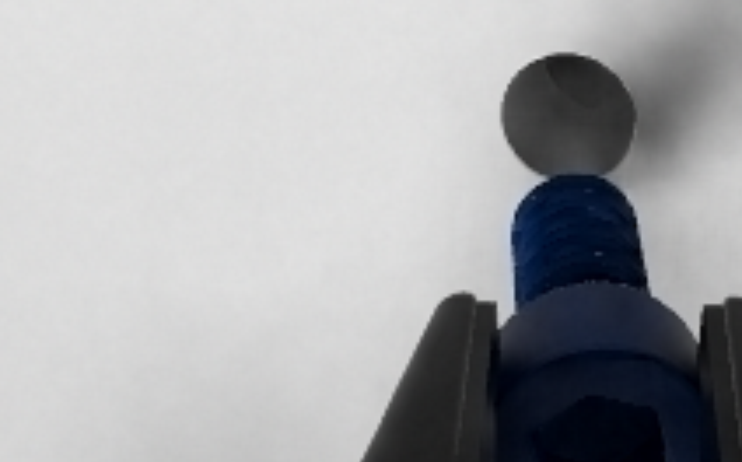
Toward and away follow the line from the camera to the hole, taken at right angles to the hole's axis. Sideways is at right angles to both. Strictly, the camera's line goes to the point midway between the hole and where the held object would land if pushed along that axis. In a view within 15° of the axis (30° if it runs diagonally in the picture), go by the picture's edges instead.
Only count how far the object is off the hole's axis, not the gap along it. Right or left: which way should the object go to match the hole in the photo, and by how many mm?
Left, 4 mm
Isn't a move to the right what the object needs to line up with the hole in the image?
No
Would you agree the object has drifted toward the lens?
No
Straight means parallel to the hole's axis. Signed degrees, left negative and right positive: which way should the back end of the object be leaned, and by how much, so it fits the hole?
-13°
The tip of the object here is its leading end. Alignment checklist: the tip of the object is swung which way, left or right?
left
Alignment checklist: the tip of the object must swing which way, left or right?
right
